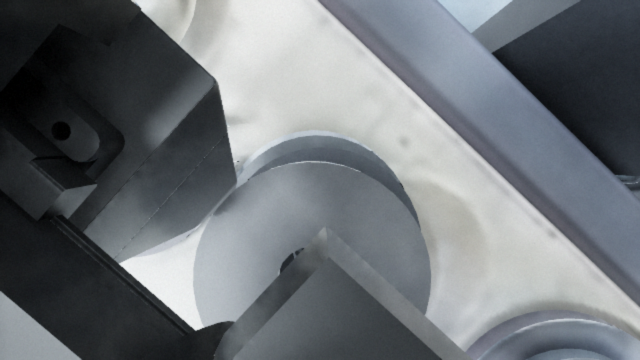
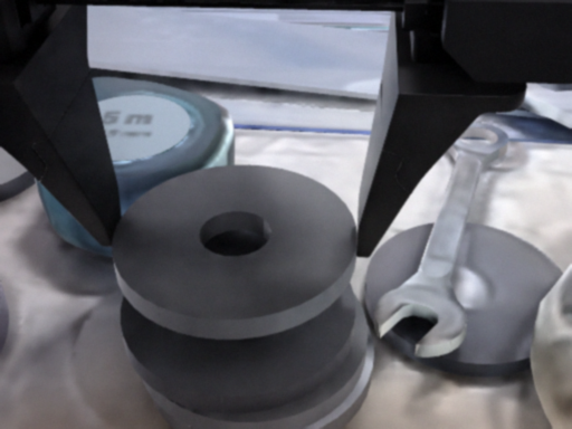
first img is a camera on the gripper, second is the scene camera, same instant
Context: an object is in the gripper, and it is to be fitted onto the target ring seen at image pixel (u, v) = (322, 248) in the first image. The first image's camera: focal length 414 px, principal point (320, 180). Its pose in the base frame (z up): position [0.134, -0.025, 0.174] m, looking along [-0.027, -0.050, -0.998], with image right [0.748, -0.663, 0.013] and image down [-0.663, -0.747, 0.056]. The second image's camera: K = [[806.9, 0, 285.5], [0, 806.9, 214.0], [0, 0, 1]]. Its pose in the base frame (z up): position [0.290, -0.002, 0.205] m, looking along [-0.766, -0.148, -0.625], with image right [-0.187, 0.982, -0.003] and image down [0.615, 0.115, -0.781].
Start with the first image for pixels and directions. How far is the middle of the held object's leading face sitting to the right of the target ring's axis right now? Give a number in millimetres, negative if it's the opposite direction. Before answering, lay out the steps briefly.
Leading end at (312, 273), target ring at (322, 248)
Gap along the axis ≈ 16.3 mm
Pushed straight on, it lands at (312, 261)
Its miss has a component of 9.3 px left
Scale that way ≈ 2.71 px/mm
Offset = 9.3 / 2.71 = 3.4 mm
=> -3.4
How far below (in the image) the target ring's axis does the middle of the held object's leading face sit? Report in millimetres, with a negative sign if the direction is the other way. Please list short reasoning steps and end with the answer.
Leading end at (312, 273), target ring at (322, 248)
Gap along the axis ≈ 16.3 mm
Pushed straight on, it lands at (312, 261)
Its miss has a component of 13.0 px toward the bottom of the picture
Scale that way ≈ 2.68 px/mm
Offset = 13.0 / 2.68 = 4.9 mm
=> 4.9
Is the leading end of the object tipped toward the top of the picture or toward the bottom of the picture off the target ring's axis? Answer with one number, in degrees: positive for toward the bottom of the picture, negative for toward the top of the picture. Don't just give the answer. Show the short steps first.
Leading end at (312, 273)
10 mm back along its center line: (312, 283)
If it were straight, that would be at (312, 282)
The difference has a component of 0.8 px toward the bottom of the picture
At about 3.23 px/mm, that's 0.8 / 3.23 = 0.2 mm
Its rear end leans asin(0.2 / 10) = 1° that way, so its leading end points toward the top of the picture
=> -1
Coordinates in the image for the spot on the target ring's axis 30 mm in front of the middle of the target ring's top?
(324, 270)
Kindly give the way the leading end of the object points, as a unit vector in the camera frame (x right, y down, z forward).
[-0.01, -0.08, 1.00]
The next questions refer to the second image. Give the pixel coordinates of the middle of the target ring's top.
(238, 303)
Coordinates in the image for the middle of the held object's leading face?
(236, 252)
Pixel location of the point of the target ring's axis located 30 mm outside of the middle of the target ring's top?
(234, 230)
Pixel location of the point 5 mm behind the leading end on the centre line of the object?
(235, 239)
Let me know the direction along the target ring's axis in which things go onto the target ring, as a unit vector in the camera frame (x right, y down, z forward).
[0.00, 0.78, 0.63]
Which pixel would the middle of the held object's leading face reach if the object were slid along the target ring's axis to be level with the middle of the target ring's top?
(238, 290)
